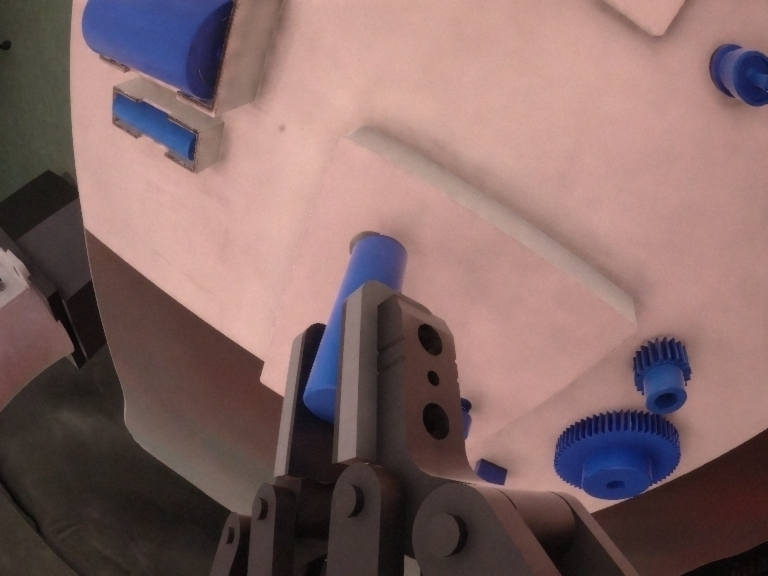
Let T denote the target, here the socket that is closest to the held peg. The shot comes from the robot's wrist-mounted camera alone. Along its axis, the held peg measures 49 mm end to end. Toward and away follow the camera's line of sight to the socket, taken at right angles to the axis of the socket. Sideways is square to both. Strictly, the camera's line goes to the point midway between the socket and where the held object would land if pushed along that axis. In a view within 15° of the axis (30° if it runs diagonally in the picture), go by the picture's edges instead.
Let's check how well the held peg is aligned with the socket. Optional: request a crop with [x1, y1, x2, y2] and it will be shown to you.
[300, 170, 460, 330]
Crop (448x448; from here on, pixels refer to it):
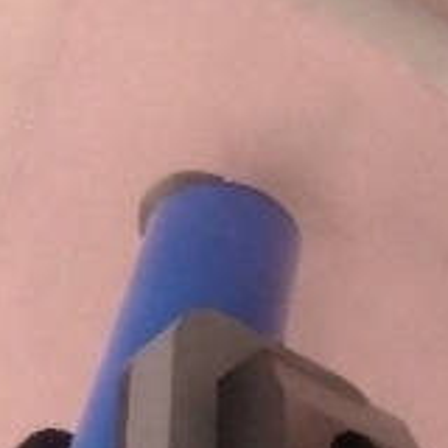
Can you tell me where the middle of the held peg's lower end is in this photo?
(225, 241)
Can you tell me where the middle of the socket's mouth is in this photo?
(207, 238)
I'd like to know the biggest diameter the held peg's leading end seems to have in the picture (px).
157 px
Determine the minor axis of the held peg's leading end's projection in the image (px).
121 px
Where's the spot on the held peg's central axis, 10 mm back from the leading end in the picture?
(208, 306)
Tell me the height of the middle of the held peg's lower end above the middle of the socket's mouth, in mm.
9 mm
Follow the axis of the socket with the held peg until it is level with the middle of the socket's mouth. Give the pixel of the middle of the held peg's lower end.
(255, 198)
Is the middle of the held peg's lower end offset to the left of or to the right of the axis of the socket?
Right
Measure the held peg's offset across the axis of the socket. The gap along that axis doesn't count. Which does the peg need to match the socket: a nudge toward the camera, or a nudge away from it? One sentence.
It needs a nudge away from the camera.
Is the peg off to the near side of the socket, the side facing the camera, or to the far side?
near
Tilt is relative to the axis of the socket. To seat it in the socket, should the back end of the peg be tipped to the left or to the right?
left
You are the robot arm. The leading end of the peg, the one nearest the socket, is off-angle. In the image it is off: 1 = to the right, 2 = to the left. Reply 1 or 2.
2
